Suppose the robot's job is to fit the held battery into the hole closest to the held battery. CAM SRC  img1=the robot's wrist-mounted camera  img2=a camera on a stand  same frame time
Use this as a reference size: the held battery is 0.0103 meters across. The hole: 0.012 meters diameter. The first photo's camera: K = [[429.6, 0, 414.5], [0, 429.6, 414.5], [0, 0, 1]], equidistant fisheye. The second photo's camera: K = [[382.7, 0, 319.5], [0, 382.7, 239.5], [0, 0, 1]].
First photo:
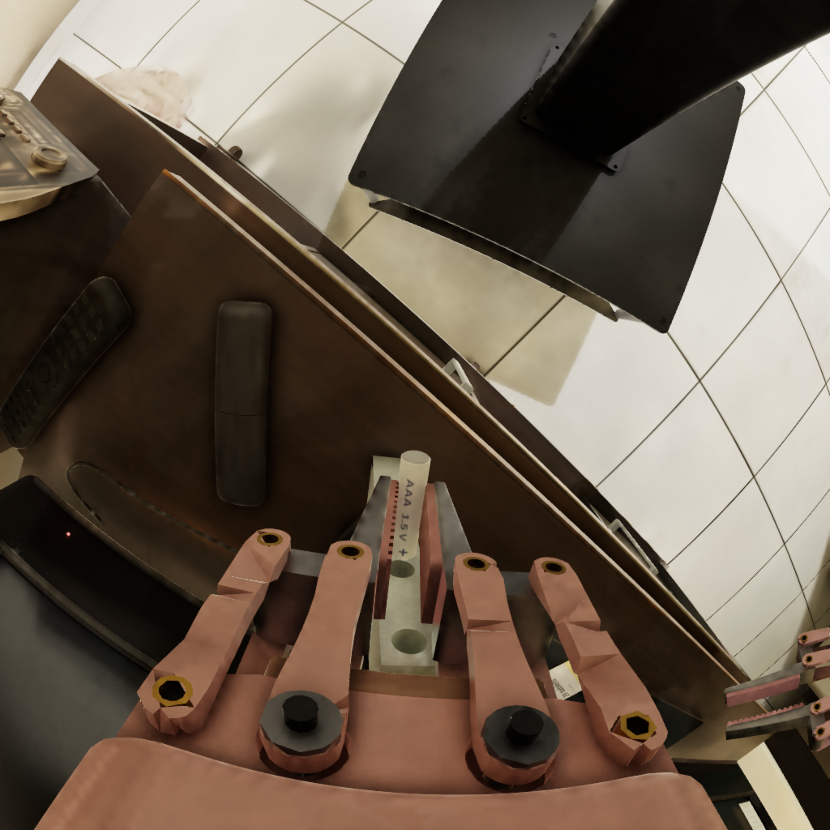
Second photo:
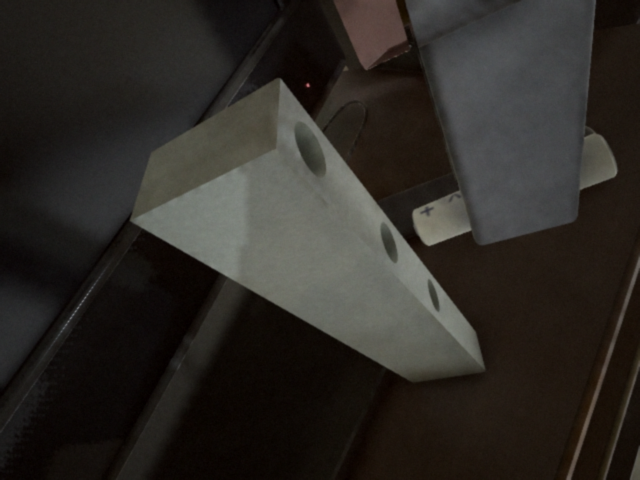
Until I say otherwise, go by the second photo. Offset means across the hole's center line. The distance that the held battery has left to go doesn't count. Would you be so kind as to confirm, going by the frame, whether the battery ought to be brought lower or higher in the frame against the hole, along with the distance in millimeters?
Lower, 1.1 mm
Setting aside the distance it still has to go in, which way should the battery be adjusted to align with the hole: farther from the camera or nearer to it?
Farther
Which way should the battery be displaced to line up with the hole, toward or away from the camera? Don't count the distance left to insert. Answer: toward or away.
away
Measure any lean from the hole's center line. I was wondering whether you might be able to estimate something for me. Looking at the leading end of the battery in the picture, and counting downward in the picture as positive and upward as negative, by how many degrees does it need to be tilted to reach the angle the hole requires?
-4°
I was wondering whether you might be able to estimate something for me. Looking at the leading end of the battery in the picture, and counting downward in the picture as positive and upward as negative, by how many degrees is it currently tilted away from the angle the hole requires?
+4°
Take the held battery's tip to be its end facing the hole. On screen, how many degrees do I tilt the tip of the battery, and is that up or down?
4°, up
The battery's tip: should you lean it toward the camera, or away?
toward
